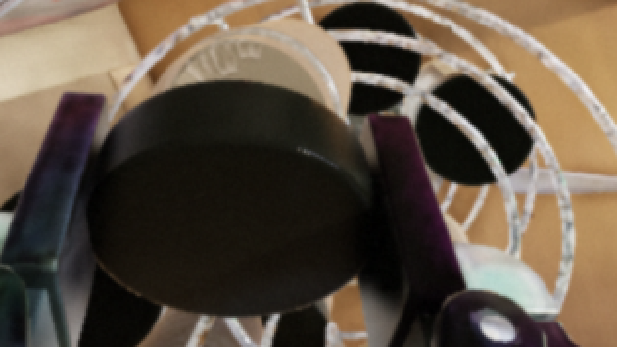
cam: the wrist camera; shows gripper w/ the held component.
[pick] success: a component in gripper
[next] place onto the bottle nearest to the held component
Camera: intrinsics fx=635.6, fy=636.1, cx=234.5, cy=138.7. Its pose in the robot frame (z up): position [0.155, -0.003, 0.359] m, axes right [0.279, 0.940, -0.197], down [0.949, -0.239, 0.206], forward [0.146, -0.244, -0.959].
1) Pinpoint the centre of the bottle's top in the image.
(245, 124)
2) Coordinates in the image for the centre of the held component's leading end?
(232, 184)
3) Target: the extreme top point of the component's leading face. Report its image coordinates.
(230, 78)
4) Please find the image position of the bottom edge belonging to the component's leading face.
(234, 262)
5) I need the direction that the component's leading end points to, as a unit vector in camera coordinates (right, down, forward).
[0.02, -0.70, 0.72]
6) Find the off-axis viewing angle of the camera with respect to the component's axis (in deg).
48°
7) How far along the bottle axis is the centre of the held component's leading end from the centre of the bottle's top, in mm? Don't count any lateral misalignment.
Unclear from nearly end-on: about 29 to 45 mm. A side view would settle it.
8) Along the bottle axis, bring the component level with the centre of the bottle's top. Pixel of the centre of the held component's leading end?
(266, 138)
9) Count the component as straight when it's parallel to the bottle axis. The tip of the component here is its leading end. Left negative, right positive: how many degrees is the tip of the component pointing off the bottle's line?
-8°
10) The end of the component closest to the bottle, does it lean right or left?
It leans left.
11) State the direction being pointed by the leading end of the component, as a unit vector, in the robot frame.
[-0.55, 0.01, -0.84]
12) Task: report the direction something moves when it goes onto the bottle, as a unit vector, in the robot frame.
[0.00, 0.00, -1.00]
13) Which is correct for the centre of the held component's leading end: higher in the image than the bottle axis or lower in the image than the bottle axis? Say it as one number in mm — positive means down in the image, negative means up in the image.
3.0
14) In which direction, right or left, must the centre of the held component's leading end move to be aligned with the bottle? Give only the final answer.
left
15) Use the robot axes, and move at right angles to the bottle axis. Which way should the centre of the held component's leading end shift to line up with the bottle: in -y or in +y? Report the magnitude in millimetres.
-y, 3.6 mm
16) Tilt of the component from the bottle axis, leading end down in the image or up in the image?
up
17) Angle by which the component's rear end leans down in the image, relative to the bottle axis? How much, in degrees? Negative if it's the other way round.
32
